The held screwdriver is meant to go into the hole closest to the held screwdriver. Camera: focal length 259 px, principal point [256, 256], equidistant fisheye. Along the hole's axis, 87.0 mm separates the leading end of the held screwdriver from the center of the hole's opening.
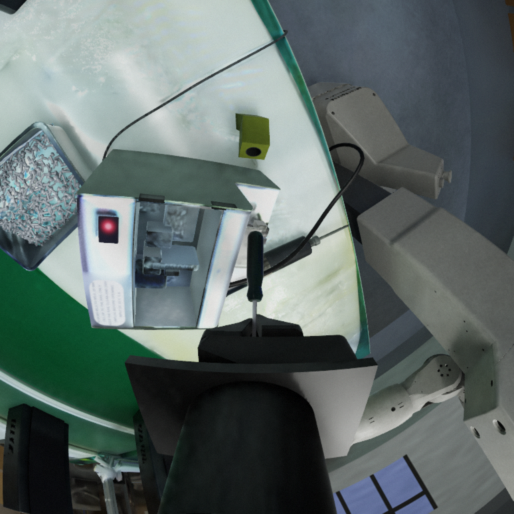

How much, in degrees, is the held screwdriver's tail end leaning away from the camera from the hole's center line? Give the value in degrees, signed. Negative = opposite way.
-9
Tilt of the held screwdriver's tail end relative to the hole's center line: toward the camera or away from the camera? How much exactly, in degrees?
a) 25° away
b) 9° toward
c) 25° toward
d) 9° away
b
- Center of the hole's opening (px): [253, 151]
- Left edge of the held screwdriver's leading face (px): [248, 232]
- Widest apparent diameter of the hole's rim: 14 px
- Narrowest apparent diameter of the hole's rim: 9 px
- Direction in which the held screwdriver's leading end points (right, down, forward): [0.01, -0.91, 0.40]
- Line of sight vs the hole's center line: 52°
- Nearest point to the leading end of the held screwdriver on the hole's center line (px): [253, 232]
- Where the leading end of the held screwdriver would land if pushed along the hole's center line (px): [255, 152]
